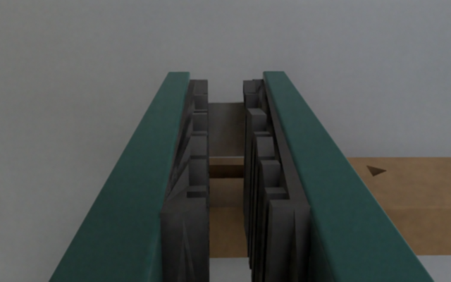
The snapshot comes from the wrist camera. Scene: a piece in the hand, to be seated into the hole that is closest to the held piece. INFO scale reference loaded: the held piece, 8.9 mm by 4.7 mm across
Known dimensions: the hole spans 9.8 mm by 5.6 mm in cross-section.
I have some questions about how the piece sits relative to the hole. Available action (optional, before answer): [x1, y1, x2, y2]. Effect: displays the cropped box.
[130, 60, 280, 210]
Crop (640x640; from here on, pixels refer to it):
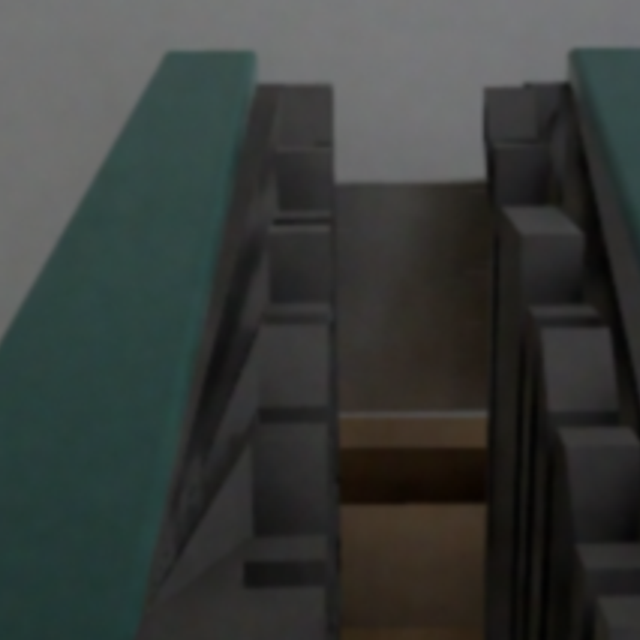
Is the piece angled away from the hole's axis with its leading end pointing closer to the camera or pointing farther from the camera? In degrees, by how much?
Farther, 9°
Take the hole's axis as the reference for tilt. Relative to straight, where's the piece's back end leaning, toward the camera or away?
It's leaning toward the camera.
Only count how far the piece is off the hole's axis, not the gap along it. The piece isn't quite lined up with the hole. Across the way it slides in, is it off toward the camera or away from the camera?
toward
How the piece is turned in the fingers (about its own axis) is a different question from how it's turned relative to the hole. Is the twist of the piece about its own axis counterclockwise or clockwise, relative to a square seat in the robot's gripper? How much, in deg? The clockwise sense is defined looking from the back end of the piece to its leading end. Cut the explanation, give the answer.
Counterclockwise, 1°
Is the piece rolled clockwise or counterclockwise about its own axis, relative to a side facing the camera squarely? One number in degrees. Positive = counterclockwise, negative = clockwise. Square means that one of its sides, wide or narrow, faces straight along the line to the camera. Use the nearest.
2
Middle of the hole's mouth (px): [403, 475]
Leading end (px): [402, 382]
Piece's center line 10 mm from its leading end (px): [403, 218]
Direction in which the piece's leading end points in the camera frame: [0.00, 0.79, 0.61]
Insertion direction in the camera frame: [-0.01, 0.88, 0.48]
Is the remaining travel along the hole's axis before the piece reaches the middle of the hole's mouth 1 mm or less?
No
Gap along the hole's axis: 7.1 mm
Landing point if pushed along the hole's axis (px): [401, 498]
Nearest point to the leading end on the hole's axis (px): [404, 360]
